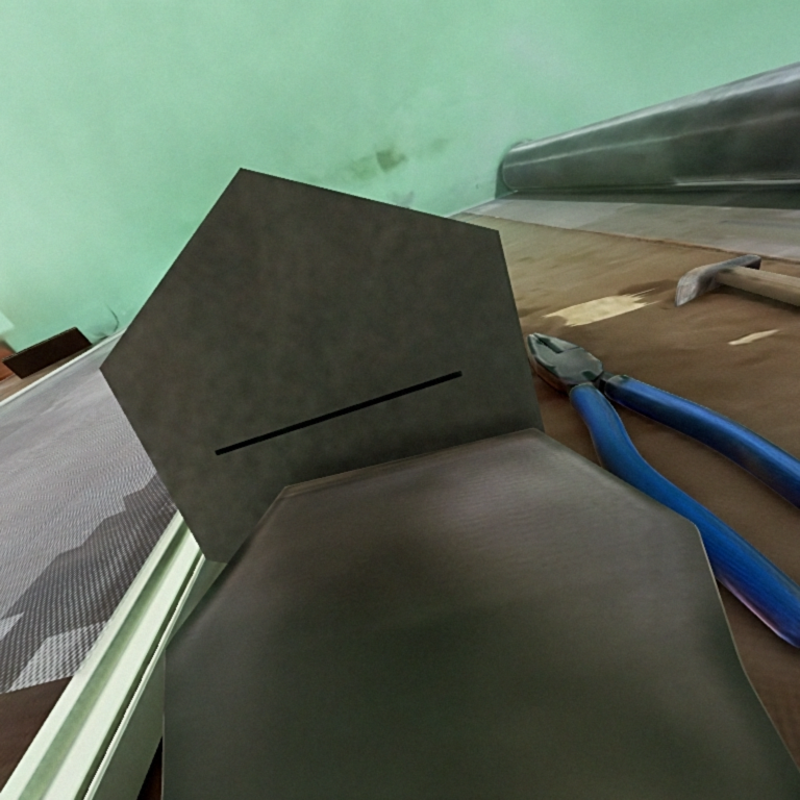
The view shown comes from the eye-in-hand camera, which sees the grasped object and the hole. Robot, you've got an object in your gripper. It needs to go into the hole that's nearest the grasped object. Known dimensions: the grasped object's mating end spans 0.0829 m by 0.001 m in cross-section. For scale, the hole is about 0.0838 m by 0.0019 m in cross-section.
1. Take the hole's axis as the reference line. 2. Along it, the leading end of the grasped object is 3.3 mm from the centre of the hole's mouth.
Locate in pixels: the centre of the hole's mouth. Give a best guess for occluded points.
(336, 413)

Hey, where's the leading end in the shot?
(409, 458)

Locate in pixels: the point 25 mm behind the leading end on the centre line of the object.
(413, 486)

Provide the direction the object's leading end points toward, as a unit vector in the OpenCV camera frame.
[-0.02, -0.11, 0.99]

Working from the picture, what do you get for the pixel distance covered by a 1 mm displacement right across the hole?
3.2

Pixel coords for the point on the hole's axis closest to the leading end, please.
(334, 417)

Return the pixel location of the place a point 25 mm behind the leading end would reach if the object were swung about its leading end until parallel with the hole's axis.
(414, 499)

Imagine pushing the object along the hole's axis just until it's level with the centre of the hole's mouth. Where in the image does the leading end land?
(408, 454)

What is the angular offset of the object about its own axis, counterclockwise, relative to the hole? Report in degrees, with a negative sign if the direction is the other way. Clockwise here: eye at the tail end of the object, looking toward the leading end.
-5

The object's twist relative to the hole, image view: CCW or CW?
CW

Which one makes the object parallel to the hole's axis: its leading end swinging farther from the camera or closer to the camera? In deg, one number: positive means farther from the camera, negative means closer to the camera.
-8

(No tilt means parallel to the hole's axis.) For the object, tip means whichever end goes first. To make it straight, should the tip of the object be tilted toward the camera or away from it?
The tip should be tilted 8° toward the camera.

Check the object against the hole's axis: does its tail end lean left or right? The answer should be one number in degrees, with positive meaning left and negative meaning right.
2

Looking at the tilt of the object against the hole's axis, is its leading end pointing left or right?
right

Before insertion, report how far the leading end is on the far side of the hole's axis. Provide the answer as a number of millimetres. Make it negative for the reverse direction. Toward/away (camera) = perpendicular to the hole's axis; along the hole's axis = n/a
11
